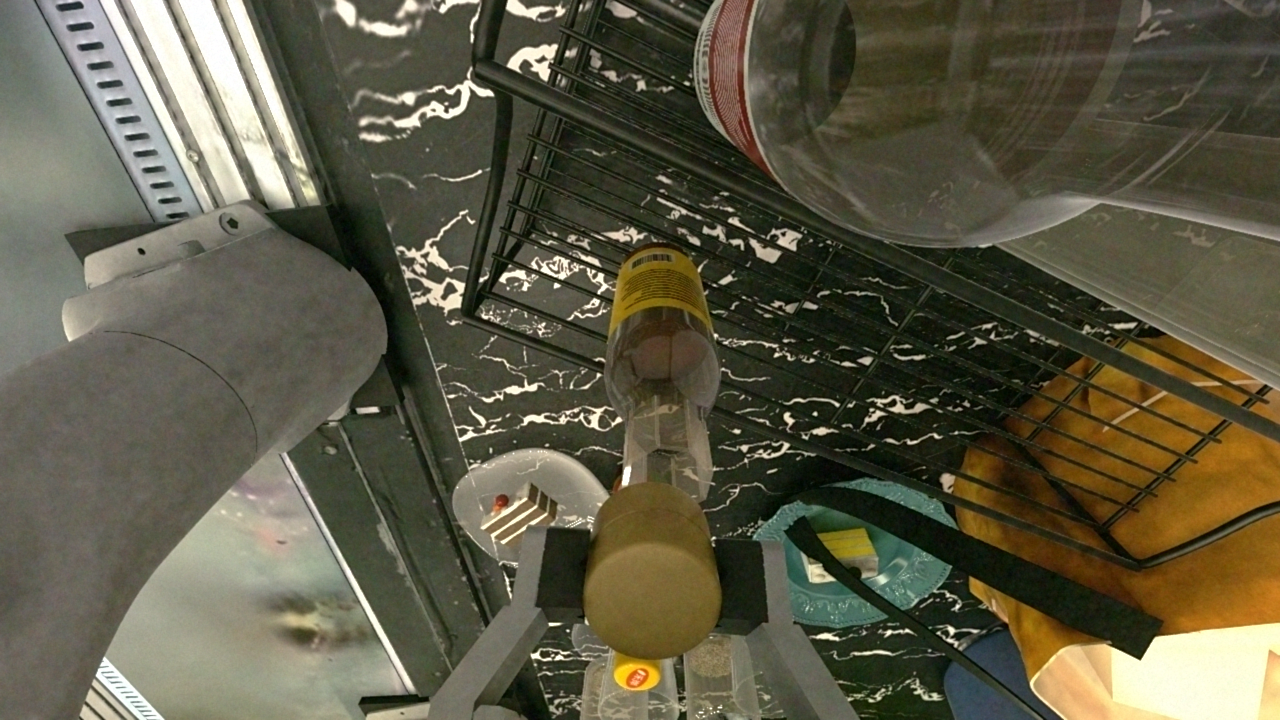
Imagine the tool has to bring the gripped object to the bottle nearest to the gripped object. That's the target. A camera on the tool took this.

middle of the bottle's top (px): (666, 480)
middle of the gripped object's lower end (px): (650, 533)
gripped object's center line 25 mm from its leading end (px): (652, 601)
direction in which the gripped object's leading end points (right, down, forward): [0.00, -0.25, 0.97]
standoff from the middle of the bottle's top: 8.3 mm
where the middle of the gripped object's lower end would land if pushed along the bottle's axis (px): (650, 509)
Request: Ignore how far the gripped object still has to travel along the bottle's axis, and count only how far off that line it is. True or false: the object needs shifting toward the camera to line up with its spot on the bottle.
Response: True
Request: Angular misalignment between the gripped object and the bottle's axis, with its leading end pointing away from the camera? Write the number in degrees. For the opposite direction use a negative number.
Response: 14
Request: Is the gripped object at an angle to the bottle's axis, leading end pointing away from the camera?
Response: yes
